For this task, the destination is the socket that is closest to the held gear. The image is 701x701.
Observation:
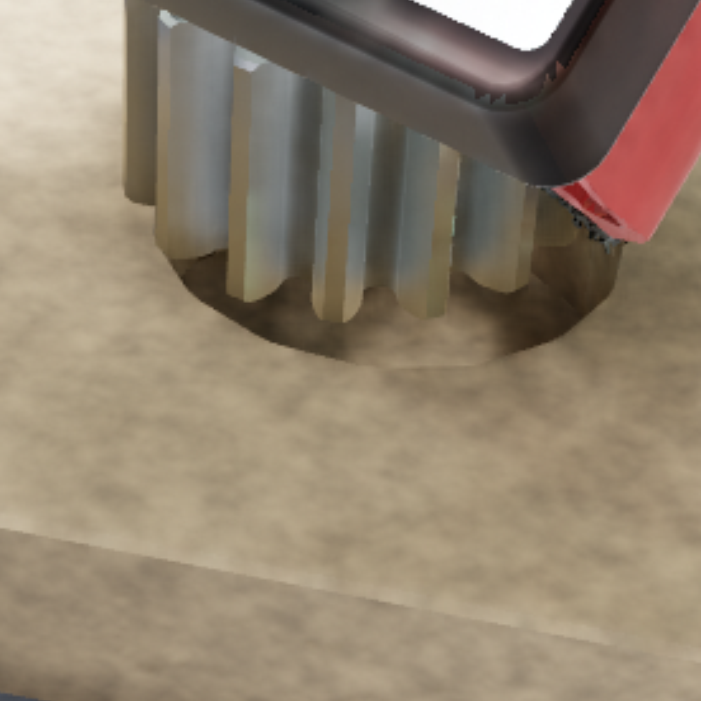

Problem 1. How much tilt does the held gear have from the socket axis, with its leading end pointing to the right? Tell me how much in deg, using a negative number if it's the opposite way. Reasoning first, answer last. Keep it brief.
Leading end at (356, 172)
10 mm back along its center line: (362, 83)
If it were straight, that would be at (365, 78)
The difference has a component of 2.8 px to the left
At about 11.39 px/mm, that's 2.8 / 11.39 = 0.2 mm
Its tail end leans asin(0.2 / 10) = 1° that way, so its leading end points to the right
Final answer: 1

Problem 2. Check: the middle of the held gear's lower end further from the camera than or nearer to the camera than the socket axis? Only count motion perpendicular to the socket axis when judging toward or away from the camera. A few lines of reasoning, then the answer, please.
Leading end at (356, 172), socket at (388, 223)
Gap along the axis ≈ 4.4 mm
Pushed straight in, it lands at (352, 212)
Its miss has a component of 6.9 px further from the camera
Scale that way ≈ 6.36 px/mm
Offset = 6.9 / 6.36 = 1.1 mm
Final answer: Further

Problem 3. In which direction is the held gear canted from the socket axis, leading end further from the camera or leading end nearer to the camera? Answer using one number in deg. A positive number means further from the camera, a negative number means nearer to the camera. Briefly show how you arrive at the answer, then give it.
If it were straight, the held gear would be seen about 56° from end-on
It's seen about 51° from end-on
Its tail end leans 56 - 51 = 5° nearer to the camera, so its leading end points further from the camera
Final answer: 5
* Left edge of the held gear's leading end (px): (122, 153)
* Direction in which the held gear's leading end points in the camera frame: [-0.06, 0.74, 0.67]
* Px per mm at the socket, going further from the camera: 6.4
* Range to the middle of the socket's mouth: 30.6 cm
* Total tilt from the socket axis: 5°
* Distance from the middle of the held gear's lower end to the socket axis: 3.5 mm
